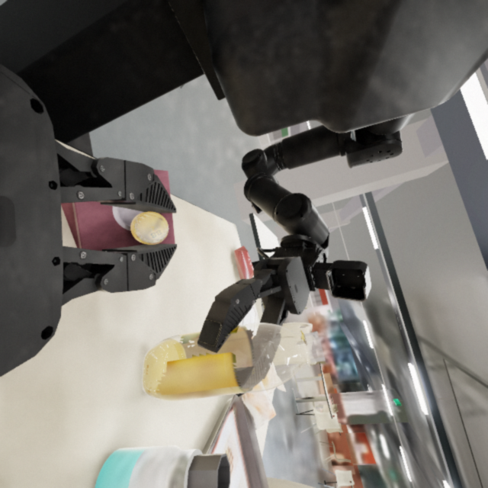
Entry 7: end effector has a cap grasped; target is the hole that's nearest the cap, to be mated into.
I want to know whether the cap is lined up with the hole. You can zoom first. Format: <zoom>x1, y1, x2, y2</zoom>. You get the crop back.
<zoom>100, 170, 200, 270</zoom>
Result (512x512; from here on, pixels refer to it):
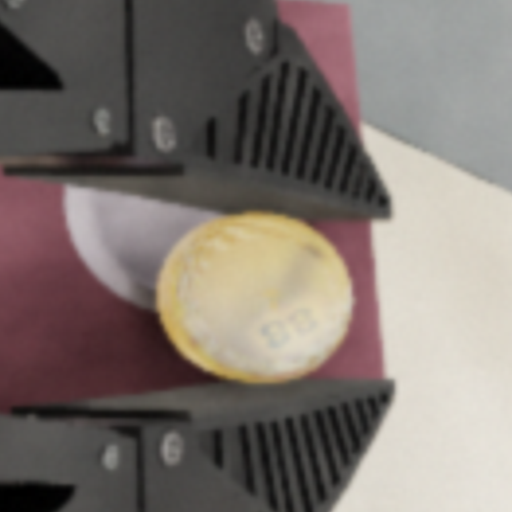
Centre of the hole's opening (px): (187, 210)
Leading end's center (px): (248, 298)
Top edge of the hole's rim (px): (175, 122)
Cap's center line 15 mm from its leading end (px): (265, 298)
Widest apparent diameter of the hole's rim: 190 px
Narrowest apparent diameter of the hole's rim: 169 px
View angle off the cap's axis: 10.6 degrees
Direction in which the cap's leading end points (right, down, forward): [-0.57, -0.07, 0.82]
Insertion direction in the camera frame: [-0.66, -0.07, 0.75]
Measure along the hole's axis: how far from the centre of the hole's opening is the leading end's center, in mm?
Hard to tell when looking along the axis: roughly 7 to 32 mm. A side view would settle it.
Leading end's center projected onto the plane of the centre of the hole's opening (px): (227, 297)
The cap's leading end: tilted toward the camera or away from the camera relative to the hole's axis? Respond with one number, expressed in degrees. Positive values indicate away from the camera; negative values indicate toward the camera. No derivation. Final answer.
6.4
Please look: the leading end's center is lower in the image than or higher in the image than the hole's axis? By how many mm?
Lower, 17.2 mm
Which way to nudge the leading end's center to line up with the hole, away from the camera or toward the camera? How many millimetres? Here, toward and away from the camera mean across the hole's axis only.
Toward, 5.1 mm
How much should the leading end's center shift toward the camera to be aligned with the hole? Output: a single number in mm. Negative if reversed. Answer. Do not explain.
5.1
